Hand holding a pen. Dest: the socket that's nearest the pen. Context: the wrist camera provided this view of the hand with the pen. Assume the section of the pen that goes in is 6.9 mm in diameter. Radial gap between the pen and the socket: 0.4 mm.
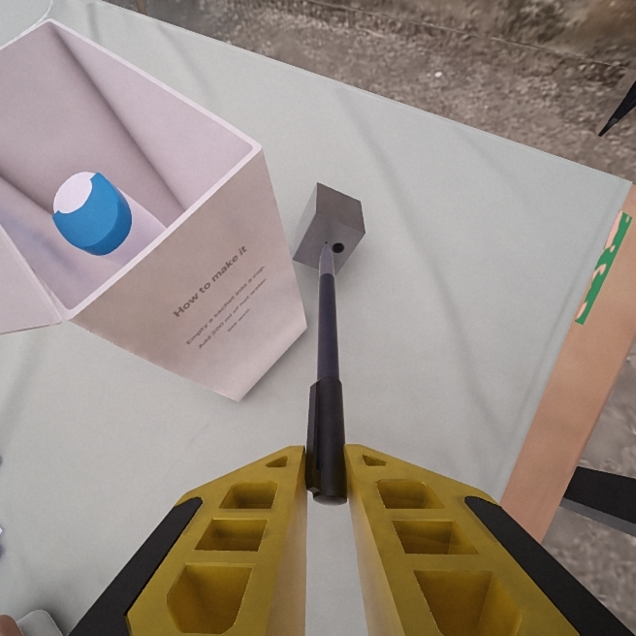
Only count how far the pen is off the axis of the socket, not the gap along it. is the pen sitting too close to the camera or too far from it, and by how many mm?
too close to the camera, 6 mm
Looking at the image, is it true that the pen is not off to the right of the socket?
Yes
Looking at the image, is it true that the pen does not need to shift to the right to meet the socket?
No
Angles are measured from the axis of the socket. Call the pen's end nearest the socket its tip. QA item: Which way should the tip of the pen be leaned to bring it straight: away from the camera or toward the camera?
The tip should be leaned 5° toward the camera.
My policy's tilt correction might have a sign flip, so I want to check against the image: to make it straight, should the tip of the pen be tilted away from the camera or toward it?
The tip should be tilted toward the camera.
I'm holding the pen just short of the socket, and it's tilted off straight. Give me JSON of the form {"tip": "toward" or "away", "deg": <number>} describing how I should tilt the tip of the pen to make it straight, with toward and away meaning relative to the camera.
{"tip": "toward", "deg": 5}
